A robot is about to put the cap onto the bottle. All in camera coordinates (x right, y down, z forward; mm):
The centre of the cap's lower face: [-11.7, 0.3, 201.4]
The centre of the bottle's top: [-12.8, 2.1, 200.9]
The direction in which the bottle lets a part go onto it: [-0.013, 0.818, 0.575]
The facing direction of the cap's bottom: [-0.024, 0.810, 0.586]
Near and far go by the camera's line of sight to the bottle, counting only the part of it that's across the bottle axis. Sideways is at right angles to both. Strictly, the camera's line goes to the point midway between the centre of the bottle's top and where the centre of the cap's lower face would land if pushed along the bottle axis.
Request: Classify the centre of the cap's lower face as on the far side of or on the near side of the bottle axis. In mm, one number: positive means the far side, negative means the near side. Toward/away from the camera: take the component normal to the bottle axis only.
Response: 1.4
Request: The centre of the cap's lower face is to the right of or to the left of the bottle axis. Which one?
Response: Right
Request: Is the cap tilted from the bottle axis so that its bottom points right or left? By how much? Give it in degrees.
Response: Left, 0.6°
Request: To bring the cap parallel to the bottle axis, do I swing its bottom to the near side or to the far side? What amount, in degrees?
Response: Near side, 0.8°
